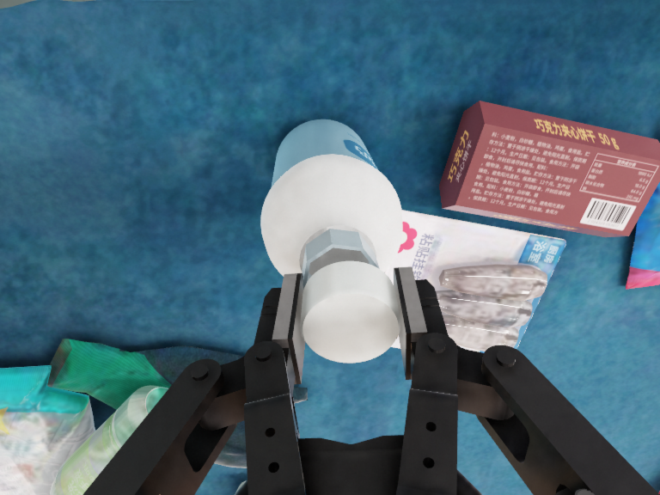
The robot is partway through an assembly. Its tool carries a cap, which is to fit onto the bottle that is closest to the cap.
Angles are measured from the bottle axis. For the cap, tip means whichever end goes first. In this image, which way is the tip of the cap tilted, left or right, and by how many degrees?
Right, 5 degrees
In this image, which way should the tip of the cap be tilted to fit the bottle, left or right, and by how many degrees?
Left, 5 degrees
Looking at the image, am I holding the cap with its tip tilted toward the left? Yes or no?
No
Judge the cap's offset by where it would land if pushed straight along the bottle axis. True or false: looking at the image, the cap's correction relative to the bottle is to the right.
False
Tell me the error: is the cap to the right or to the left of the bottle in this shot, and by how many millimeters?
To the right, 2 millimeters
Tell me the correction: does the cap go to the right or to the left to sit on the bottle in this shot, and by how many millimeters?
To the left, 2 millimeters
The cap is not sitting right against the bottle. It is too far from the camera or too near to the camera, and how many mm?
Too far from the camera, by 8 mm.
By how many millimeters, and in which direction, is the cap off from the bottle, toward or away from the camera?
8 mm away from the camera
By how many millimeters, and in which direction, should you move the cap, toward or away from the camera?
8 mm toward the camera
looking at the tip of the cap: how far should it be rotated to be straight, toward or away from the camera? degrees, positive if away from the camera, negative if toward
+6°
